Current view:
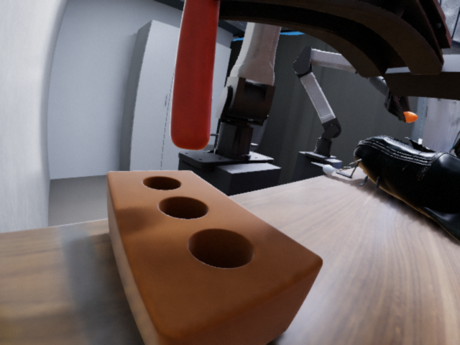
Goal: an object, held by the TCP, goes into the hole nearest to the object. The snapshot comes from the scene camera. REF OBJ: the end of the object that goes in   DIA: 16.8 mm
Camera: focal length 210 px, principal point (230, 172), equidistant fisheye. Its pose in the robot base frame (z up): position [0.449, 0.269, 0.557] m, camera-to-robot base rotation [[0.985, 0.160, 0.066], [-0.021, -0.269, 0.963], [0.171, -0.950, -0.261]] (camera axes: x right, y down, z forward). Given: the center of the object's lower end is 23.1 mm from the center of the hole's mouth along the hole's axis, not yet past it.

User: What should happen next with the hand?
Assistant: Tilt the object's tail end 4° to the right, pivoting on its bottom. Then guide it straight in.
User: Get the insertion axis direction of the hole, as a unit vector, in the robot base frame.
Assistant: [0.00, 0.00, -1.00]
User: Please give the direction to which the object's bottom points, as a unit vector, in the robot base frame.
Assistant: [0.06, -0.01, -1.00]
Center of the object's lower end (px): (189, 149)
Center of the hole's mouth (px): (183, 206)
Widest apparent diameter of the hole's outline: 50 px
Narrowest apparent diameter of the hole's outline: 22 px
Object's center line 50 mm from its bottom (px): (205, 18)
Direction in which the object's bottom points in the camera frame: [-0.11, 0.96, 0.26]
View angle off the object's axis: 80°
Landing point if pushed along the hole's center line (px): (183, 206)
